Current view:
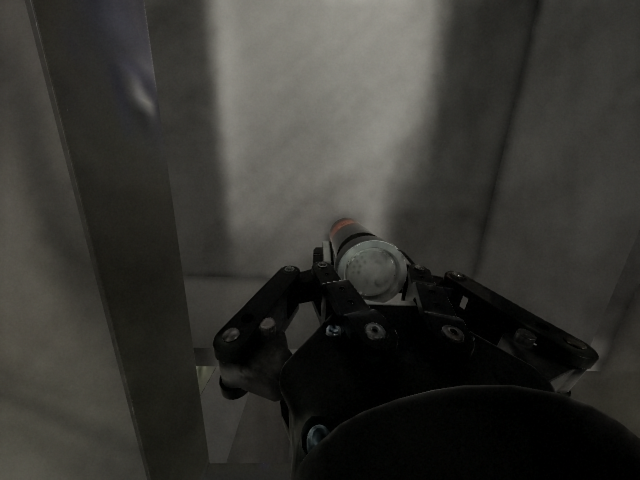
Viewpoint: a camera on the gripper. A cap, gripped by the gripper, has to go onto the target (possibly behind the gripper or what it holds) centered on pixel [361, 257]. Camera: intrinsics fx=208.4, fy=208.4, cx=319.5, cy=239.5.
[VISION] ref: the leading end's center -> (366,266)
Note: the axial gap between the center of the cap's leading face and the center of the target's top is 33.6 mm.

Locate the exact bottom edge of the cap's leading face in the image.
(365,295)

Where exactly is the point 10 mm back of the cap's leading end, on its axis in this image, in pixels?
(370,272)

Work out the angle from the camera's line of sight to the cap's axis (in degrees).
25°

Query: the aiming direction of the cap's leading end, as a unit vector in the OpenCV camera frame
[-0.02, -0.25, 0.97]

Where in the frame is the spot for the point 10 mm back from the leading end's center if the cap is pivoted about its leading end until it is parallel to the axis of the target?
(370,272)

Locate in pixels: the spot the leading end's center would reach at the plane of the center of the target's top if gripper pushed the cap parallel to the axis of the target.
(356,250)

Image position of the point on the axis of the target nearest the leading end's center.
(373,274)

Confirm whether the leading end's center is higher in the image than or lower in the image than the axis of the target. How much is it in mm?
higher, 5.4 mm

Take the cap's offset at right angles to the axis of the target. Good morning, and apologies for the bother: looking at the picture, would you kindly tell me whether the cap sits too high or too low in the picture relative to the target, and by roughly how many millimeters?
Too high, by 5.4 mm

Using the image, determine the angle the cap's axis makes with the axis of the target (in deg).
0°
